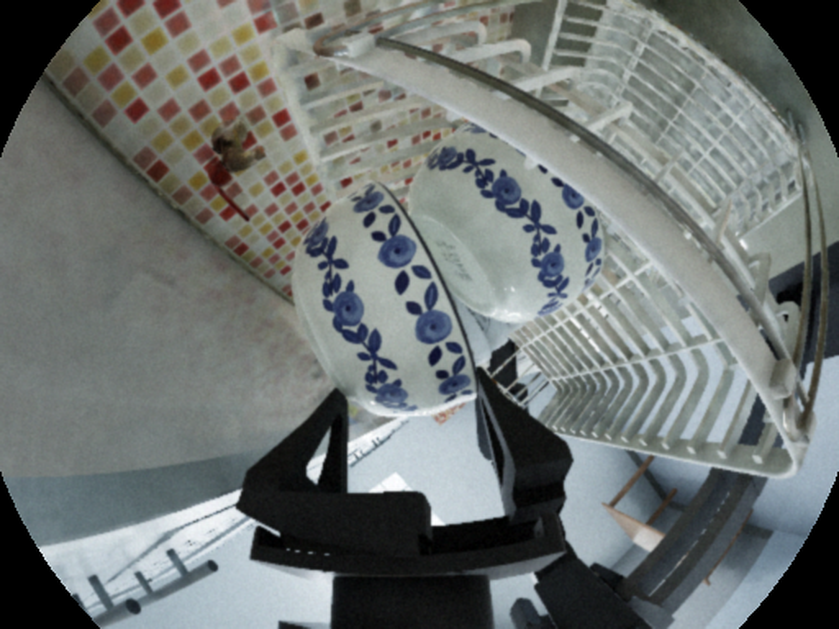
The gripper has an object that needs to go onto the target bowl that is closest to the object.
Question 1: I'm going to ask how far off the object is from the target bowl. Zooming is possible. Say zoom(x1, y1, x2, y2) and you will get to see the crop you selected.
zoom(240, 140, 550, 450)
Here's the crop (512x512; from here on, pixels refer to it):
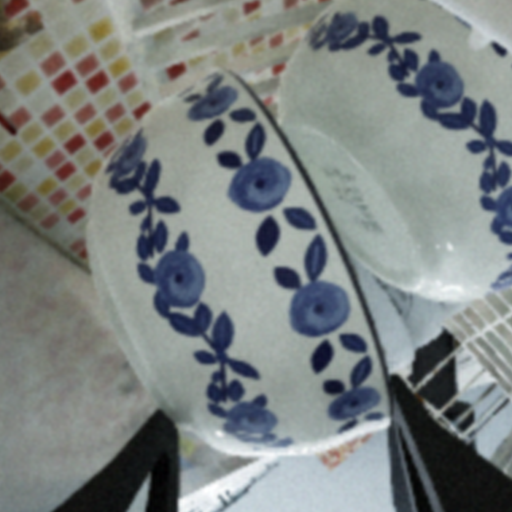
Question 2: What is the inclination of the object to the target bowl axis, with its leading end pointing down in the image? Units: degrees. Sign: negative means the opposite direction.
14
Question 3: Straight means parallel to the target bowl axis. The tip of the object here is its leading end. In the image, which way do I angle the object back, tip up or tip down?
Tip up
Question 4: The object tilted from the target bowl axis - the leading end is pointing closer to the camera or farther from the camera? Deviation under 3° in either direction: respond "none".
none
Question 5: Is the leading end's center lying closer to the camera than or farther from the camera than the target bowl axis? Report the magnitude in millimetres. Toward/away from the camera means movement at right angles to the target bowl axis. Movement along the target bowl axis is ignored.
Unclear from this view: probably between 8.0 mm closer and 8.0 mm farther. I'd look again from closer, or from another side.
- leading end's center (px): [296, 251]
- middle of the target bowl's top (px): [347, 208]
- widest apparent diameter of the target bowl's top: 221 px
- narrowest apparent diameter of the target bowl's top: 71 px
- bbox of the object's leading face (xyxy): [216, 67, 396, 425]
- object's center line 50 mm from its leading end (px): [181, 305]
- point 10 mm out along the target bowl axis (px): [328, 222]
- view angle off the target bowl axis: 72°
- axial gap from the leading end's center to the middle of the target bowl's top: 28.1 mm
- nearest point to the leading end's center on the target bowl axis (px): [294, 250]
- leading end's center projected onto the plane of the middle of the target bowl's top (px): [348, 209]
